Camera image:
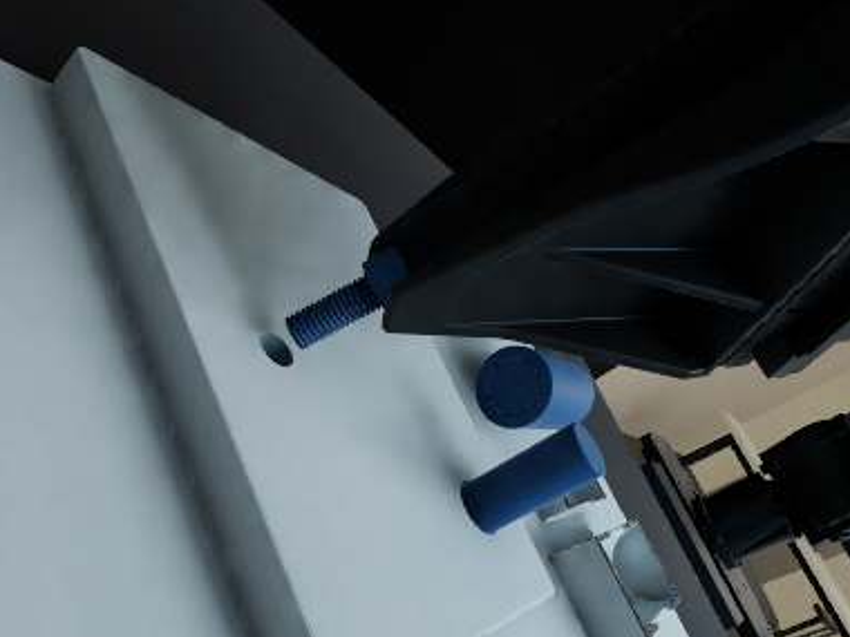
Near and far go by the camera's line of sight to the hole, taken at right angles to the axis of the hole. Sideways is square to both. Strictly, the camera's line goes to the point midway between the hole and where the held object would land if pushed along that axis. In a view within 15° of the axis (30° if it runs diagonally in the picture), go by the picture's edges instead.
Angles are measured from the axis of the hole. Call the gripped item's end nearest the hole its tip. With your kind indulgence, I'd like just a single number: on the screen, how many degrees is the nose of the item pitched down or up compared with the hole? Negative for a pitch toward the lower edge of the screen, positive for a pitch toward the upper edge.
+11.0°
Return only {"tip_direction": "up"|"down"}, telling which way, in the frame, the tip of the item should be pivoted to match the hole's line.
{"tip_direction": "down"}
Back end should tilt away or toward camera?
toward
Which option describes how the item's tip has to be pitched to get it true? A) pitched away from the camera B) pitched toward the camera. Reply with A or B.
A
